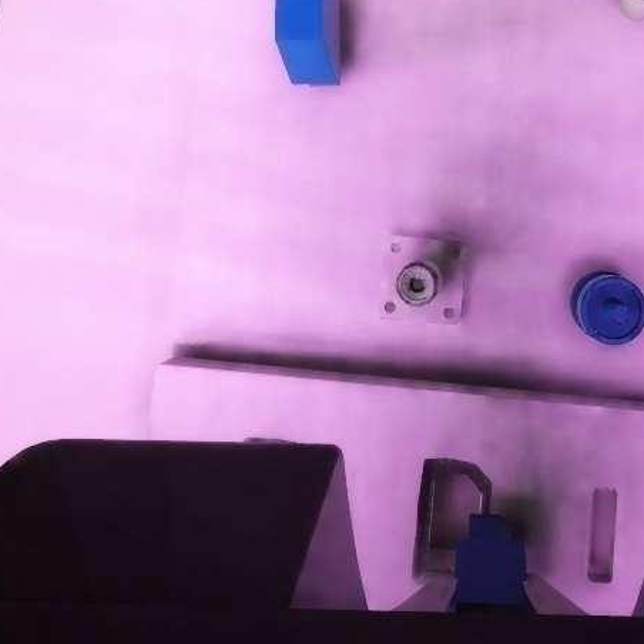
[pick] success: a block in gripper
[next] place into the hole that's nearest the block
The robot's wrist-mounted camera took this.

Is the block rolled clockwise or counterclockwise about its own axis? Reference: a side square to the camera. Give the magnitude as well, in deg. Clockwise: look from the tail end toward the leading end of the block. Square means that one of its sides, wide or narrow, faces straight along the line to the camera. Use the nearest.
1 degree clockwise
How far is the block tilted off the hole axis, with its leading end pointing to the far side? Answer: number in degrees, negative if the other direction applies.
-15
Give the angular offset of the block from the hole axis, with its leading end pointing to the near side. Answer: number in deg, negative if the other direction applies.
+15
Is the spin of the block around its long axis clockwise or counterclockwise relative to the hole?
Counterclockwise
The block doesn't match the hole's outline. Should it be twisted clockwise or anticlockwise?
clockwise
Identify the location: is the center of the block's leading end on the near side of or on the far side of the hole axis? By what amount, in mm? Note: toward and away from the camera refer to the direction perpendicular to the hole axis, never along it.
4.2 mm to the far side
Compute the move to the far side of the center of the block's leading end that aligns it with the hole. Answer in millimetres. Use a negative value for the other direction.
-4.2
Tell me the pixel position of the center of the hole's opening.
[454, 523]
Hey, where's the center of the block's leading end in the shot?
[489, 555]
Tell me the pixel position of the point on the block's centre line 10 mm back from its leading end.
[489, 592]
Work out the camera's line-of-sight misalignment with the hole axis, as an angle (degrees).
18
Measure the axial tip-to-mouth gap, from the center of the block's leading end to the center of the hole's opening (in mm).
3.9
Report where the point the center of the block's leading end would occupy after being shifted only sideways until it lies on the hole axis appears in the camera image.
[454, 530]
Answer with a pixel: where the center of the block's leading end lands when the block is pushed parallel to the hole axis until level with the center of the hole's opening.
[489, 547]
